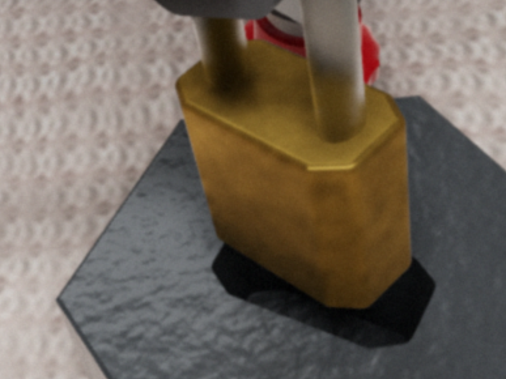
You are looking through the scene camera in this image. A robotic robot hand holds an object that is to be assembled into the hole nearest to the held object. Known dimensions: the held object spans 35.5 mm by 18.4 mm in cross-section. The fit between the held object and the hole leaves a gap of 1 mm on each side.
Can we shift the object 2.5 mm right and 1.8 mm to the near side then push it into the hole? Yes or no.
No. Swing the object's tail end 6° right and 5° to the near side, pivoting on its leading end. Turn it 17° counterclockwise, as seen from its tail end. Then make that move, and push it straight in.
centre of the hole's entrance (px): [320, 275]
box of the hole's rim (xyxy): [212, 210, 435, 347]
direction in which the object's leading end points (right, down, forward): [0.22, 0.62, 0.75]
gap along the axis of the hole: 8.1 mm
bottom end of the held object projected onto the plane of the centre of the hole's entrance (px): [306, 266]
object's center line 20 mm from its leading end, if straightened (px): [306, 162]
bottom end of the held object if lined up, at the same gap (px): [321, 248]
